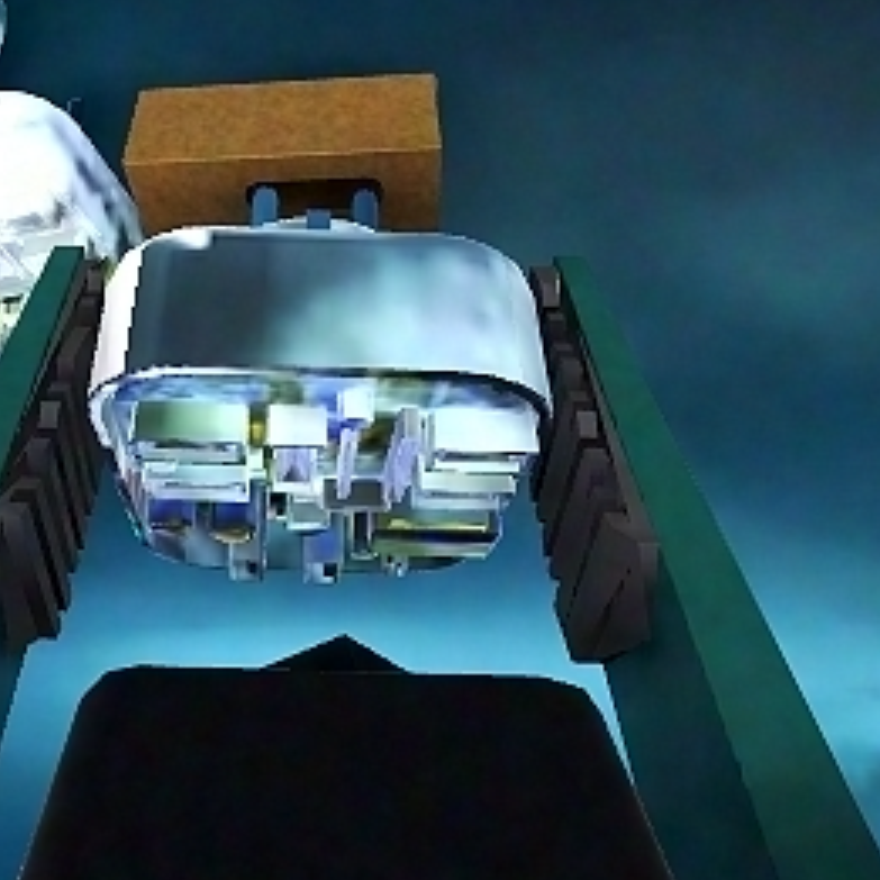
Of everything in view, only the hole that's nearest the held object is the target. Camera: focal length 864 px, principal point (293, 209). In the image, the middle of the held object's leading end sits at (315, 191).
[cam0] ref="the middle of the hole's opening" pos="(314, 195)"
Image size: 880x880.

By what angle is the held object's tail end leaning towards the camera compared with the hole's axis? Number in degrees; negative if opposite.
-7
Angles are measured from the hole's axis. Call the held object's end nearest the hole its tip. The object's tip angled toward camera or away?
toward
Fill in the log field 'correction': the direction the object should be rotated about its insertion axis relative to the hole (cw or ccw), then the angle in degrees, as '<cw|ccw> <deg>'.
ccw 7
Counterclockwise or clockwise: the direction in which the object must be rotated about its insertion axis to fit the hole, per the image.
counterclockwise
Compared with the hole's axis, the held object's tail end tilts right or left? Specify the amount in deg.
1° right
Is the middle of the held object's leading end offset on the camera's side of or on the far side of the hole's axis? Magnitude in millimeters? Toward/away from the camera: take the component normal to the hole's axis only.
2 mm to the camera's side
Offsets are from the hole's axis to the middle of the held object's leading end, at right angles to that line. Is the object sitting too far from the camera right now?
No
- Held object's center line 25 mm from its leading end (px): (314, 302)
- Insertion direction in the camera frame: [0.04, -0.71, 0.70]
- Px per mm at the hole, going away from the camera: 3.6
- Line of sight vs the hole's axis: 45°
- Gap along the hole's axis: 1 mm
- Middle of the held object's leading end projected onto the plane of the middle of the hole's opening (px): (315, 187)
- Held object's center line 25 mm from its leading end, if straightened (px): (312, 293)
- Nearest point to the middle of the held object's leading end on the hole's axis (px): (314, 199)
